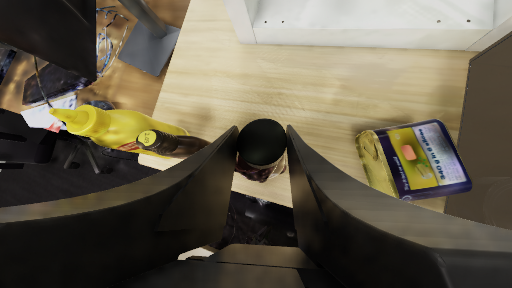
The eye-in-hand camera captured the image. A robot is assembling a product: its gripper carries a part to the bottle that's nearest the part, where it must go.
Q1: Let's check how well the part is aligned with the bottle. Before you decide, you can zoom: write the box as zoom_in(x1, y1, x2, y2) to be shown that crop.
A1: zoom_in(180, 70, 320, 210)
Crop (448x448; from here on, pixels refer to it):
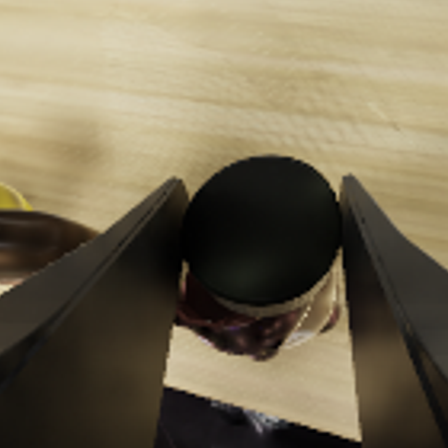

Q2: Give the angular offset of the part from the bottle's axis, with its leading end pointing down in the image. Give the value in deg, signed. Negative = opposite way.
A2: 3

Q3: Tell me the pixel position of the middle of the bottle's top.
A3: (210, 268)

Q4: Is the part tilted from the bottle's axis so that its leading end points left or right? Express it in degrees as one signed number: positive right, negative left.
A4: -7

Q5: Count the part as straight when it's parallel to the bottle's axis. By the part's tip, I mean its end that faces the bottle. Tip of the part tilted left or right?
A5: Left

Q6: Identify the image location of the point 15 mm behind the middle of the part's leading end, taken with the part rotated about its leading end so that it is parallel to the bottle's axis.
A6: (251, 232)

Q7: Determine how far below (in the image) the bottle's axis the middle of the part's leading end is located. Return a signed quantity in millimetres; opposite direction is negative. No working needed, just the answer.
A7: -4.5

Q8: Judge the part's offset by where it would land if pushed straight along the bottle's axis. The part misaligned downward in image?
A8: No

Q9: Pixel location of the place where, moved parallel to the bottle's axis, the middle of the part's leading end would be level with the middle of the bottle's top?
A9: (271, 250)

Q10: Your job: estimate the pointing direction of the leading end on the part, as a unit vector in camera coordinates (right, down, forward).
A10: [0.10, 0.24, 0.97]

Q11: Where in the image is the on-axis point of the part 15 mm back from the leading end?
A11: (259, 228)

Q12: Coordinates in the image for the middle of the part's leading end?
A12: (263, 243)

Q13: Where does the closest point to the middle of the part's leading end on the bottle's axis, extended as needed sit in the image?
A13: (198, 262)

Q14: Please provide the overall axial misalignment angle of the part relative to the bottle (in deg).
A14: 8
